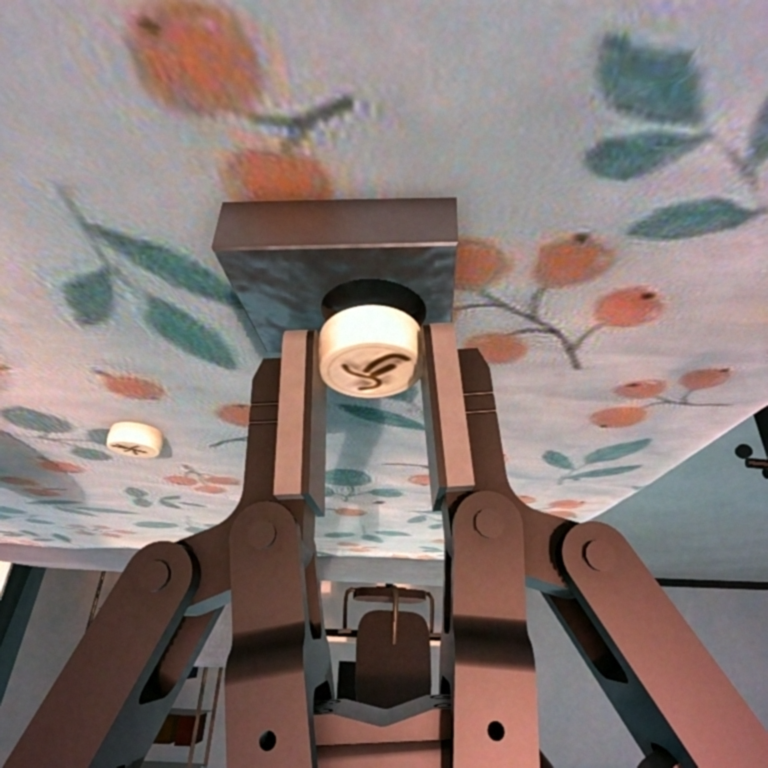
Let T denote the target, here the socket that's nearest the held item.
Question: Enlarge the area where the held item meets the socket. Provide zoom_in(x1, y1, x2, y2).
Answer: zoom_in(290, 200, 500, 410)
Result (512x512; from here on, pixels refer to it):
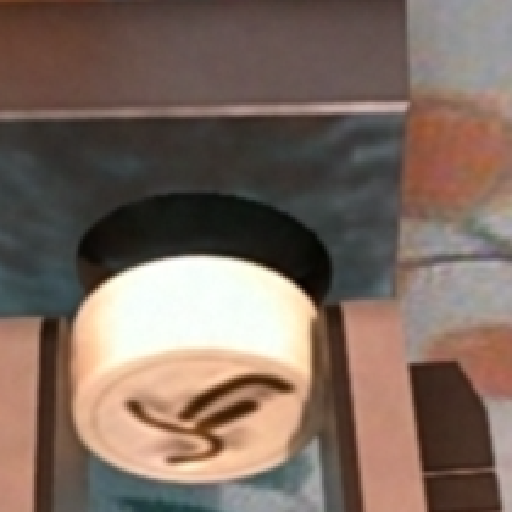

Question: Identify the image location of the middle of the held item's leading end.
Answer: [196, 334]

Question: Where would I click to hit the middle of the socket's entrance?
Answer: [204, 274]

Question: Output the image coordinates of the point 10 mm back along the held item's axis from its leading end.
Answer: [199, 419]

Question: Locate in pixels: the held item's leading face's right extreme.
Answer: [320, 334]

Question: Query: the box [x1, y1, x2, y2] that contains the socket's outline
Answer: [76, 192, 332, 342]

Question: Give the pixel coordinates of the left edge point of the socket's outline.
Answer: [75, 266]

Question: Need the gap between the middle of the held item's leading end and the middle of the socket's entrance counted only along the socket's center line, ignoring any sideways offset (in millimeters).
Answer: 12 mm

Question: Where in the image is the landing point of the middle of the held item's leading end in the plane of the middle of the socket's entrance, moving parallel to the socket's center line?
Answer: [202, 232]

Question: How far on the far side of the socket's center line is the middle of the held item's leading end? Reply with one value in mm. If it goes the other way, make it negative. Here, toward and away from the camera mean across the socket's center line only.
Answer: -7

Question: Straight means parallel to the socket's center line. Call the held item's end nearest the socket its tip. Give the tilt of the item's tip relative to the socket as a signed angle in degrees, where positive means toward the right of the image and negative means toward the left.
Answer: -4°

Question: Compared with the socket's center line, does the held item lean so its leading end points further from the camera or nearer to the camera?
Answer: further

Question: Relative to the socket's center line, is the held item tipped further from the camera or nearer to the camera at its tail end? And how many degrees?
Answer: nearer, 5°
